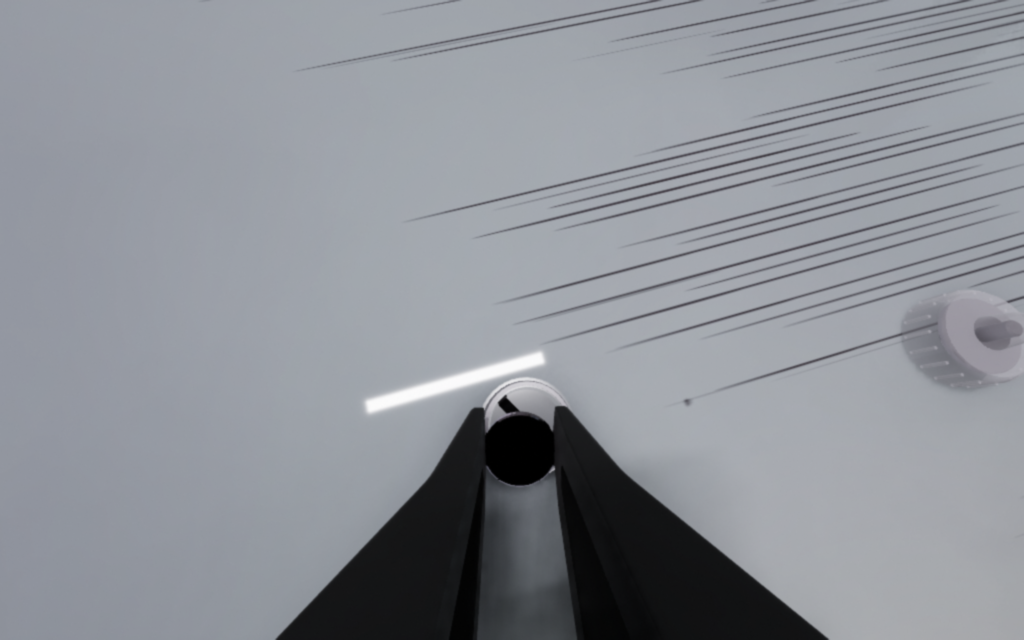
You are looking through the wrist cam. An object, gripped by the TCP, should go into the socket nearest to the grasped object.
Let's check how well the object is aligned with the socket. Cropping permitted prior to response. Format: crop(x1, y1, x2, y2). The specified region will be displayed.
crop(420, 340, 650, 570)
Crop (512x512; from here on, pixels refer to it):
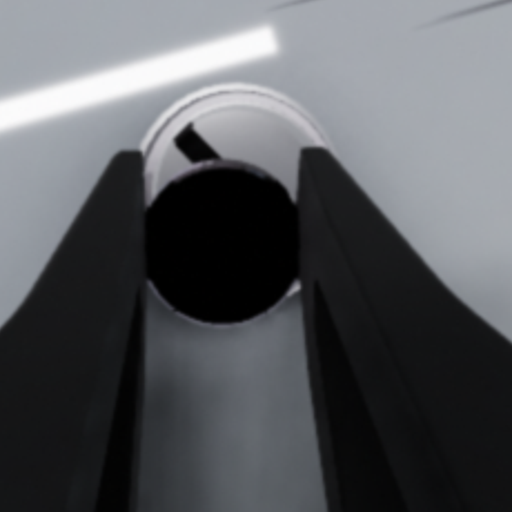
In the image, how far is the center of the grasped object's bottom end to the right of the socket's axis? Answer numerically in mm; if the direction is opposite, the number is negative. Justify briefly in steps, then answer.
Leading end at (221, 236), socket at (240, 190)
Gap along the axis ≈ 4.4 mm
Pushed straight in, it lands at (220, 235)
Its miss has a component of 20.9 px to the left
Scale that way ≈ 7.75 px/mm
Offset = 20.9 / 7.75 = 2.7 mm
Answer: -2.7
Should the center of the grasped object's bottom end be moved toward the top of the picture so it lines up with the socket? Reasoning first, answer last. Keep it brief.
Leading end at (221, 236), socket at (240, 190)
Gap along the axis ≈ 4.4 mm
Pushed straight in, it lands at (220, 235)
Its miss has a component of 44.8 px toward the bottom of the picture
Scale that way ≈ 8.07 px/mm
Offset = 44.8 / 8.07 = 5.6 mm
Answer: yes
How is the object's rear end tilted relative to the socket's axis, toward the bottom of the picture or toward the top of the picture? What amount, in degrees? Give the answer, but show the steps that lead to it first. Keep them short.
Leading end at (221, 236)
10 mm back along its center line: (225, 269)
If it were straight, that would be at (225, 239)
The difference has a component of 30.5 px toward the bottom of the picture
At about 9.38 px/mm, that's 30.5 / 9.38 = 3.3 mm
Its rear end leans asin(3.3 / 10) = 19° that way, so its leading end points toward the top of the picture
Answer: down, 19°
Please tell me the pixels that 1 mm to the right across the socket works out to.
7.7
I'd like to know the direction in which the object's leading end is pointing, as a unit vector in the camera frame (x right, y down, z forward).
[-0.02, -0.05, 1.00]
